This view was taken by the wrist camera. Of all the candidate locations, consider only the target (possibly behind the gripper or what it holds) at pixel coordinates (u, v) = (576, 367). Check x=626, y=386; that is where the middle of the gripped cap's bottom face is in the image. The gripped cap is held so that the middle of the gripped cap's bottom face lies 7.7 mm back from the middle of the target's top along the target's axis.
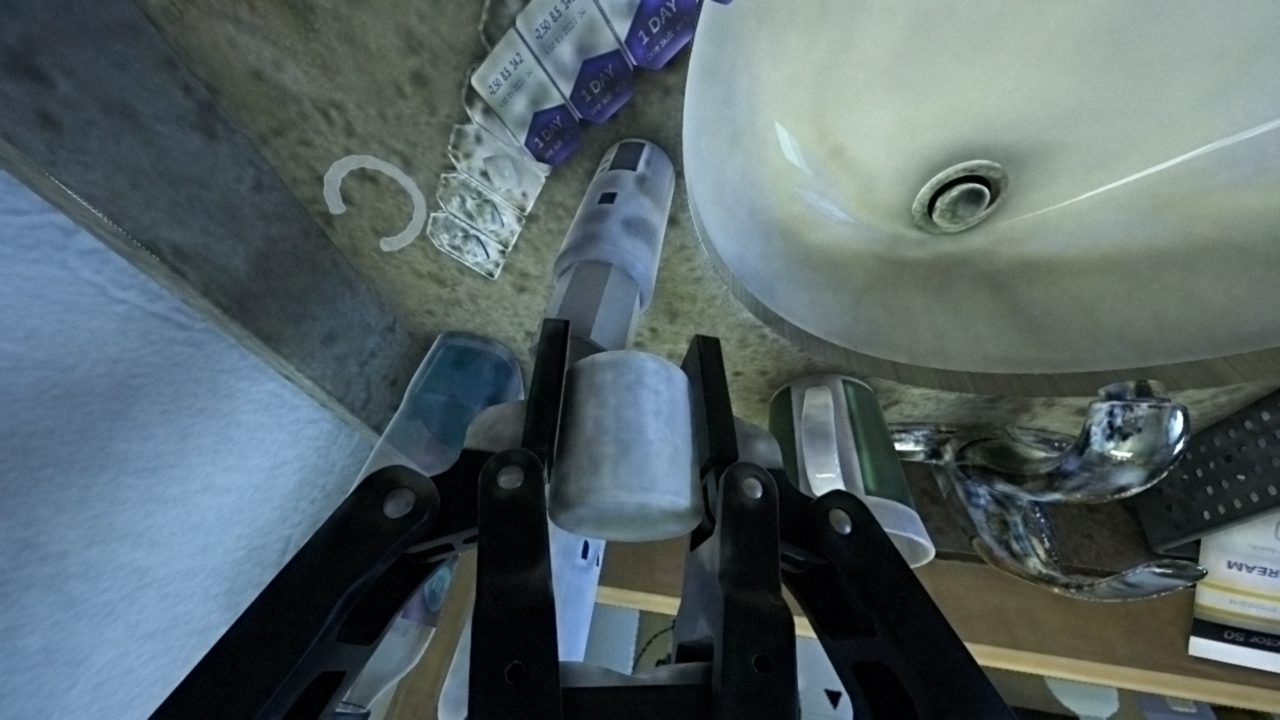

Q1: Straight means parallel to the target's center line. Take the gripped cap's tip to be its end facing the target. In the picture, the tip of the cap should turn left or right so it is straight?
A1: right
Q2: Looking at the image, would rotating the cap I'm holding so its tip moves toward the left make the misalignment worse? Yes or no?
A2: Yes
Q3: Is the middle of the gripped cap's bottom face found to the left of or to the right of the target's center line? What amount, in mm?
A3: right, 15 mm
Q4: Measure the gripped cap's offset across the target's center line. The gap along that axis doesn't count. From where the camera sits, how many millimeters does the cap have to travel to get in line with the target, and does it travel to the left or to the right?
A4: 15 mm, to the left
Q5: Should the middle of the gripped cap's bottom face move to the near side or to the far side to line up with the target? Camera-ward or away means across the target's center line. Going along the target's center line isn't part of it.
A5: far side
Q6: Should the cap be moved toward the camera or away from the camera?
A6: away from the camera
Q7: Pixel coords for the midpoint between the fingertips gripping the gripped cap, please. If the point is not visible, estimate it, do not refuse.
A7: x=628, y=346
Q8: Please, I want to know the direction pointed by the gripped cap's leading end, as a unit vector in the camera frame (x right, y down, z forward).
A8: [0.00, -0.79, 0.61]
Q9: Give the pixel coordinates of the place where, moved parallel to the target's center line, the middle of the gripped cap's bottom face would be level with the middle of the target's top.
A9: x=631, y=364
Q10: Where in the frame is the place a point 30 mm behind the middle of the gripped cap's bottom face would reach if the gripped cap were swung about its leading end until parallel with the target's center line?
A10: x=603, y=492
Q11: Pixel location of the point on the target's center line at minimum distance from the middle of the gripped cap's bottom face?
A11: x=569, y=388
